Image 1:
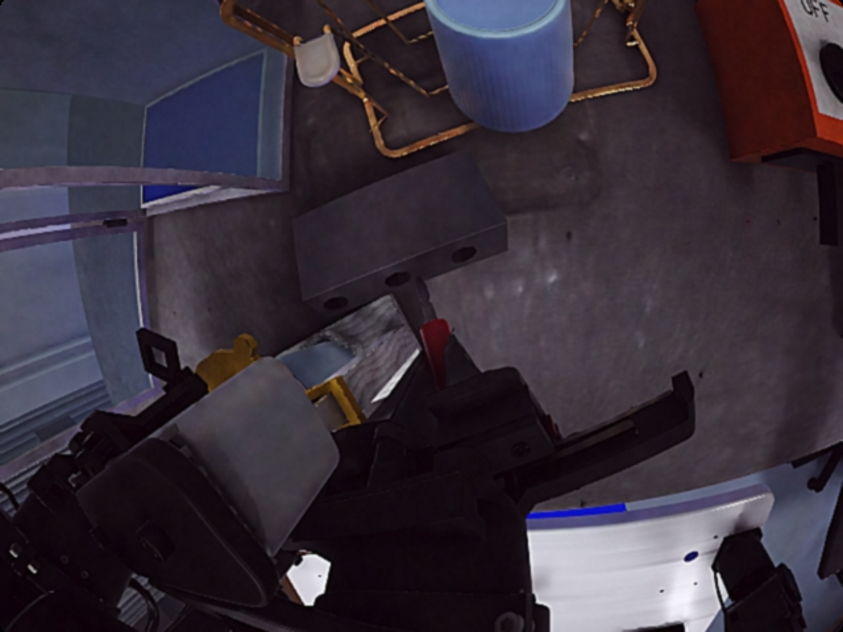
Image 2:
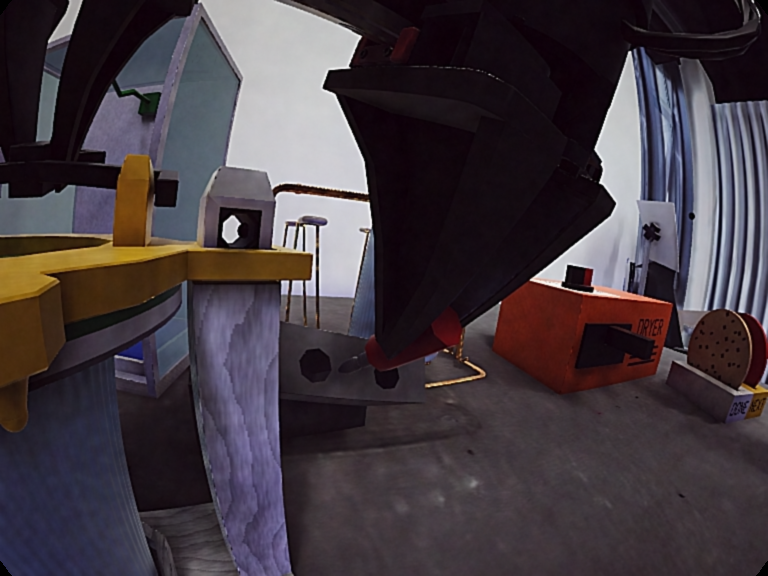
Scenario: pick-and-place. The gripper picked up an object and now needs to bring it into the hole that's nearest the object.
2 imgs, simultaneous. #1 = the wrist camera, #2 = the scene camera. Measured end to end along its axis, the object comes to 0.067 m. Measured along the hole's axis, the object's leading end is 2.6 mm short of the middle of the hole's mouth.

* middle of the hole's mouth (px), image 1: [398, 279]
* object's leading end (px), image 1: [418, 276]
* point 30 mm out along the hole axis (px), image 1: [412, 326]
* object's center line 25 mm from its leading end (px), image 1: [430, 314]
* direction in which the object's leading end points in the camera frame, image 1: [-0.26, -0.85, 0.47]
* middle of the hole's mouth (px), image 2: [315, 365]
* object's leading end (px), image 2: [340, 370]
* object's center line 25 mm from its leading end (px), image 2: [370, 357]
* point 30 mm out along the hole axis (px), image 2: [348, 356]
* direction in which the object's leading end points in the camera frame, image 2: [-0.58, 0.40, 0.70]
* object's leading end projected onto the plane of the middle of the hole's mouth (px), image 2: [337, 370]
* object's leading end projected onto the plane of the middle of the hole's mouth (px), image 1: [417, 273]
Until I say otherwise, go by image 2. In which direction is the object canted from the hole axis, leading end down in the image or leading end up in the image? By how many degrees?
6 deg down
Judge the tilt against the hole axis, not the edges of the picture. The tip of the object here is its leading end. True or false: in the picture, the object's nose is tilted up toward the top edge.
False
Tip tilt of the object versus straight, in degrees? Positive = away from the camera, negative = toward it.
-2°
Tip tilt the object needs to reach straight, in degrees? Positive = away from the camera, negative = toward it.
+2°
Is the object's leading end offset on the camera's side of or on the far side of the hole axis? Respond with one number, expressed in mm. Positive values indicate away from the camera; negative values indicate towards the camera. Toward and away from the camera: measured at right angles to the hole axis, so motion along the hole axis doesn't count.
10.4
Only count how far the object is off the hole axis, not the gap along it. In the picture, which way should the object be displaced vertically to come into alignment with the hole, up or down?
Up
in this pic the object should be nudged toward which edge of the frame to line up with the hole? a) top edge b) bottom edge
a
